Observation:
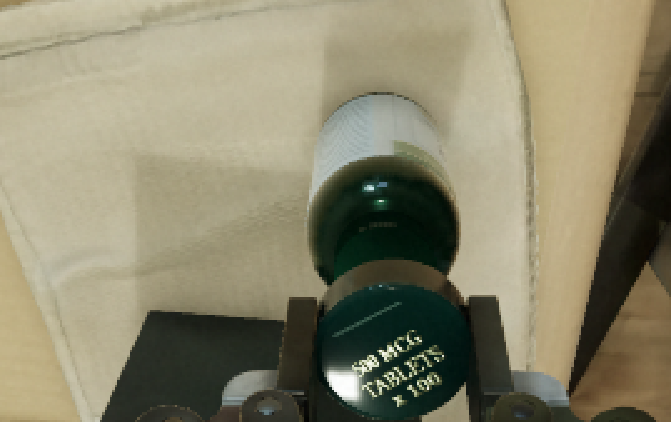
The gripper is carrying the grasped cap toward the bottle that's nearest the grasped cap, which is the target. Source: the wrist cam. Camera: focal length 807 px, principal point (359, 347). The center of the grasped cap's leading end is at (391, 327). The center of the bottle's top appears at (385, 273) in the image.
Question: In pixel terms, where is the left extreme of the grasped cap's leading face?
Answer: (314, 331)

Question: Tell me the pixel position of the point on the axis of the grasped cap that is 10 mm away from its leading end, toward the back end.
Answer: (392, 348)

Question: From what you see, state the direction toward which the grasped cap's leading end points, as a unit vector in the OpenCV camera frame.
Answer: [0.01, -0.54, 0.84]

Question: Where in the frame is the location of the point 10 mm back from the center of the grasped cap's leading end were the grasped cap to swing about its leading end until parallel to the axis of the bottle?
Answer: (392, 349)

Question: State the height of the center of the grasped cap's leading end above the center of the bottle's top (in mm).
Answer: 35.0 mm

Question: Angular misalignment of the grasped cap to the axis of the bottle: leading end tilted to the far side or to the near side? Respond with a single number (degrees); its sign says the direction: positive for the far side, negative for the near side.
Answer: 0.6

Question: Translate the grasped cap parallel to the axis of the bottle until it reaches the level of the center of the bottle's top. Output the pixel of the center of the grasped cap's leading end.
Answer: (388, 264)

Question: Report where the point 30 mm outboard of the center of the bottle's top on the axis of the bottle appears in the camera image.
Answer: (387, 327)
